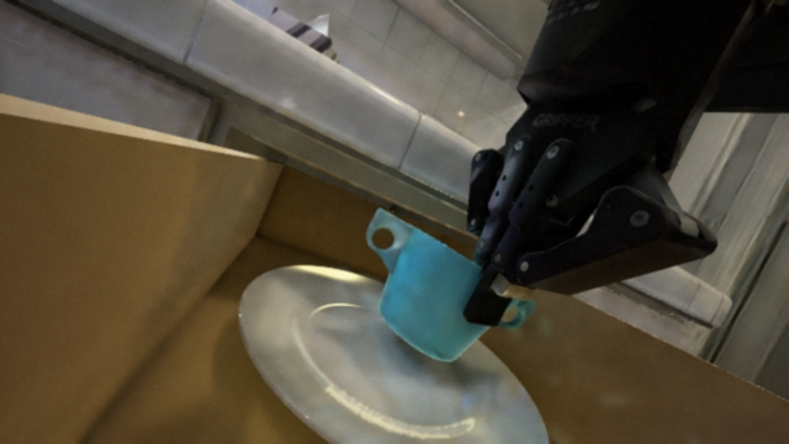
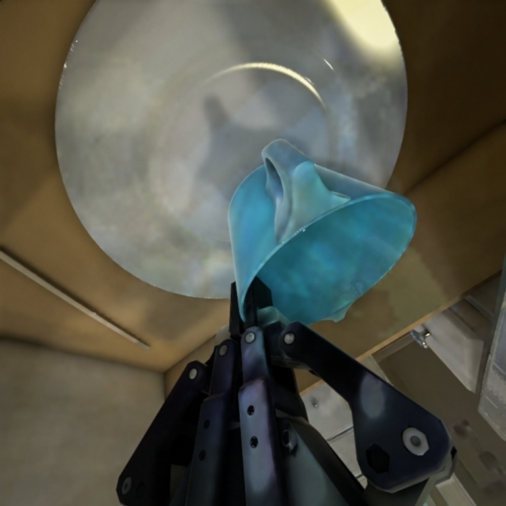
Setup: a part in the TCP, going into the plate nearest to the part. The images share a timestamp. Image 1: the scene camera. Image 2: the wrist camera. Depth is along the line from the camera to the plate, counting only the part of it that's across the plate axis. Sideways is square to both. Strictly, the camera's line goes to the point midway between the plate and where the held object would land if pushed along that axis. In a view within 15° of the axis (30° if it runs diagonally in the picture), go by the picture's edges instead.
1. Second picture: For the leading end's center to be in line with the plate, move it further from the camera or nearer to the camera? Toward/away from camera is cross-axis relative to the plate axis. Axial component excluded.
nearer

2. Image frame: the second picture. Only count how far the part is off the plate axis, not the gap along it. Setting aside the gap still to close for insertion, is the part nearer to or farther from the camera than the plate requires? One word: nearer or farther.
farther

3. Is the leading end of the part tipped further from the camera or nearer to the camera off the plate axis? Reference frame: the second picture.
nearer

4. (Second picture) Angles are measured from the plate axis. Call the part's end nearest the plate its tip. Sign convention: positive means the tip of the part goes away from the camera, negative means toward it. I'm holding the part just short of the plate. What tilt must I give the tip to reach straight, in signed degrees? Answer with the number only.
8

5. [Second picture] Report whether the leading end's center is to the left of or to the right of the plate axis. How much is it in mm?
2.3 mm right

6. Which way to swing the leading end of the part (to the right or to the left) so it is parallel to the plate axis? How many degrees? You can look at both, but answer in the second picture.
1 degree right
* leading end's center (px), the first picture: [415, 330]
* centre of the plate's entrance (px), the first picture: [401, 336]
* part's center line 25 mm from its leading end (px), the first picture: [432, 302]
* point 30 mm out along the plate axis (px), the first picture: [418, 299]
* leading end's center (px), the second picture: [274, 205]
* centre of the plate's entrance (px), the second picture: [262, 193]
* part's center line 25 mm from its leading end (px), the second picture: [292, 228]
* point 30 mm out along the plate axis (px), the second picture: [278, 217]
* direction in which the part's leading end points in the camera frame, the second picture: [-0.38, -0.68, 0.62]
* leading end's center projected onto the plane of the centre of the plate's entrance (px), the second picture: [271, 201]
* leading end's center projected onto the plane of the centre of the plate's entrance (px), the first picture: [412, 337]
